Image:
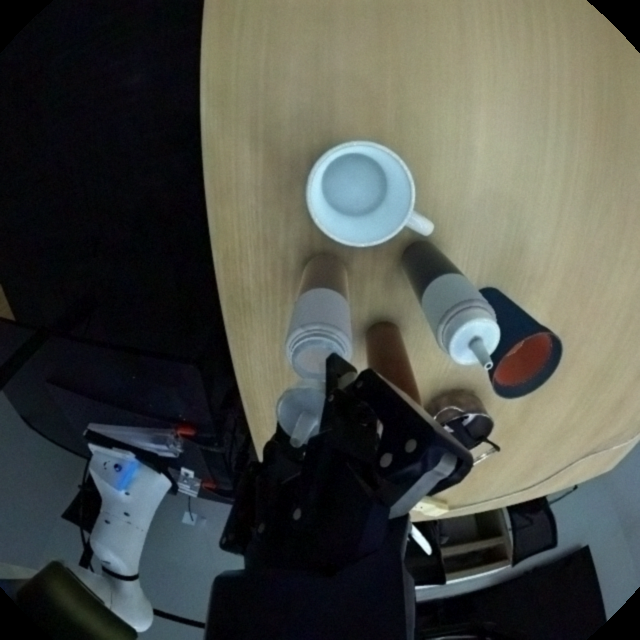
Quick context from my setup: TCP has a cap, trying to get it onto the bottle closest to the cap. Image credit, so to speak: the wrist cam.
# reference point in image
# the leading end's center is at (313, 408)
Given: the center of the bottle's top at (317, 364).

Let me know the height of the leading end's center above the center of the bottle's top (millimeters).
35.1 mm
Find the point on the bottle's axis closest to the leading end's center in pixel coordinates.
(313, 404)
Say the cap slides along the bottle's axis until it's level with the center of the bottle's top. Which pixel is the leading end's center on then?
(317, 369)
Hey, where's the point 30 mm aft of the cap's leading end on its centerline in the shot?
(297, 438)
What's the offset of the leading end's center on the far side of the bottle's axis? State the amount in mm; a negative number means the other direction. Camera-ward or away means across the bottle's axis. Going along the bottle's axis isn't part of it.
3.9
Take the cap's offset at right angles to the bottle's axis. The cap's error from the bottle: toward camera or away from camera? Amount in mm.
Away from camera, 3.9 mm.
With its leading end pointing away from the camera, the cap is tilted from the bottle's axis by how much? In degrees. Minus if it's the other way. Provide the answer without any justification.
17
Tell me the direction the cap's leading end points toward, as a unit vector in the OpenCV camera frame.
[0.25, -0.24, 0.94]
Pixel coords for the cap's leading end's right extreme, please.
(347, 415)
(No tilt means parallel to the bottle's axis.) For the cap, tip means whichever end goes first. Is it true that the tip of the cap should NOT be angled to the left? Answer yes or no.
no
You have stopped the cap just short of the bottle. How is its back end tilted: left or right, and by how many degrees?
Left, 13°
